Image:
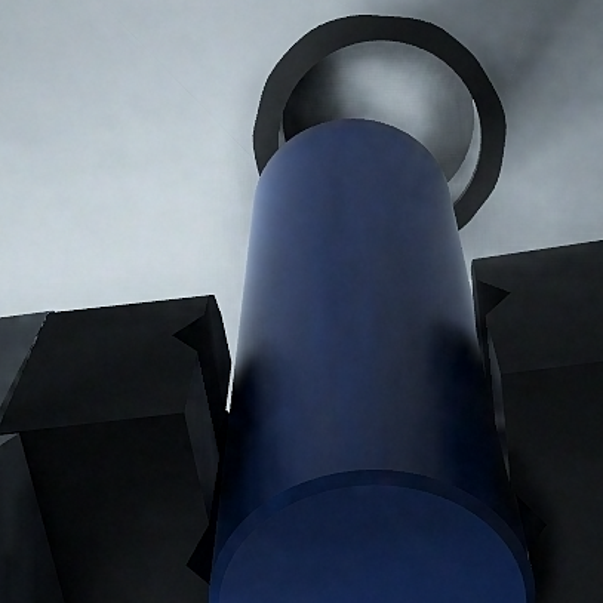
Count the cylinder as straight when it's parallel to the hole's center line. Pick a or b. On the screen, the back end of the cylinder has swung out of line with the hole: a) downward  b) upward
a
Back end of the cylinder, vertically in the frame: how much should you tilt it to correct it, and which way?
7°, up
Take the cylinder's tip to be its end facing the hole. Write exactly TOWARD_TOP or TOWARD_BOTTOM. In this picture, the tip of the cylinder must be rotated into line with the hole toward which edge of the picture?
TOWARD_BOTTOM
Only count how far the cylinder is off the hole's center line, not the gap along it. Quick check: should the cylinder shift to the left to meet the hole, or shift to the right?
It should shift to the right.
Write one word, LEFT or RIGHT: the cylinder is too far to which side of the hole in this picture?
LEFT
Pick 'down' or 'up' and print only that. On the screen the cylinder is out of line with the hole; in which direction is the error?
down
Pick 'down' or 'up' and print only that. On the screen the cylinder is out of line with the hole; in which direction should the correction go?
up
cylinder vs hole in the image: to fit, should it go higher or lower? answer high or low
high
